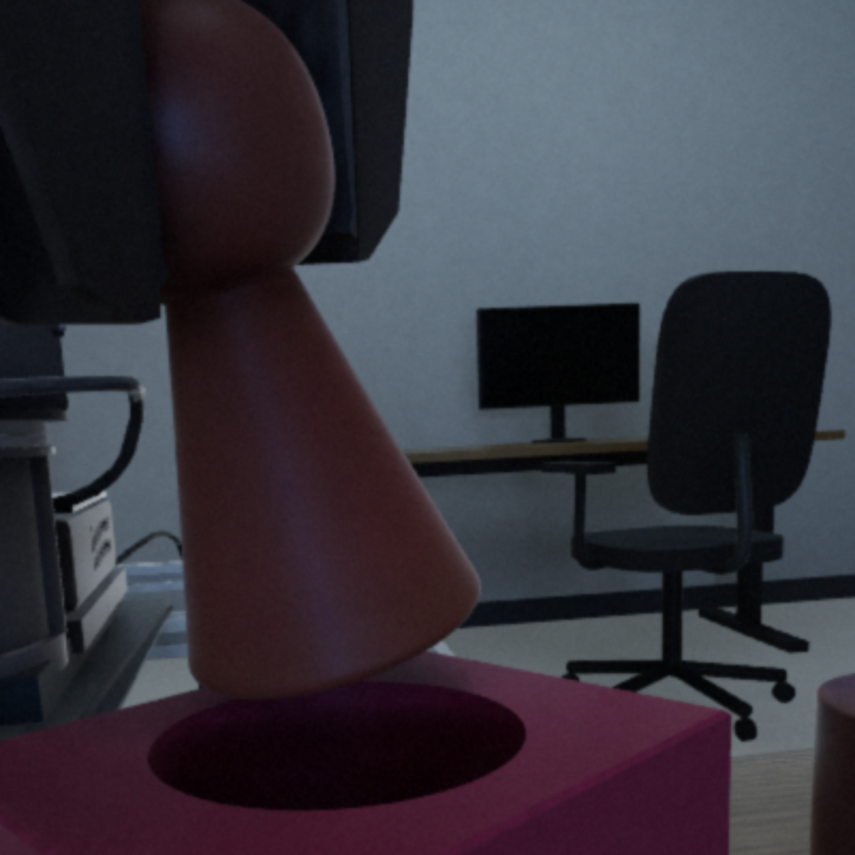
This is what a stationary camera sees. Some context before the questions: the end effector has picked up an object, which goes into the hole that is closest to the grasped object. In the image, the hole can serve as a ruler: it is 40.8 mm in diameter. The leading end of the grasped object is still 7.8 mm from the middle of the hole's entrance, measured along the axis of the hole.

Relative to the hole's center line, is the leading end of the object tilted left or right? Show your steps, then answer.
Leading end at (336, 625)
50 mm back along its center line: (210, 225)
If it were straight, that would be at (311, 220)
The difference has a component of 98.0 px left
At about 8.67 px/mm, that's 98.0 / 8.67 = 11.3 mm
Its top leans asin(11.3 / 50) = 13° that way, so its leading end points right
So: Right
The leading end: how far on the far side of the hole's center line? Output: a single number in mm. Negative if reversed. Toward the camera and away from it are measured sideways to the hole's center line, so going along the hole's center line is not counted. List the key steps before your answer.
Leading end at (336, 625), hole at (338, 733)
Gap along the axis ≈ 7.8 mm
Pushed straight in, it lands at (339, 683)
Its miss has a component of 49.6 px away from the camera
Scale that way ≈ 2.45 px/mm
Offset = 49.6 / 2.45 = 20.2 mm
So: +20.2
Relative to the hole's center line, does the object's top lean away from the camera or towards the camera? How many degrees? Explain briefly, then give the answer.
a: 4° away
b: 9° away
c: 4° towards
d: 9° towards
If it were straight, the object would be seen about 78° from end-on
It's seen about 69° from end-on
Its top leans 78 - 69 = 9° towards the camera, so its leading end points away from the camera
So: d
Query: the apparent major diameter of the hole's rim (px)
378
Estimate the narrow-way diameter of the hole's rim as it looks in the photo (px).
126
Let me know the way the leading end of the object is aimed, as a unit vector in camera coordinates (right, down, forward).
[0.26, 0.90, 0.35]
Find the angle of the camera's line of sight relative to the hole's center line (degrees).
71
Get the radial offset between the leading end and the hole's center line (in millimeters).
20.3
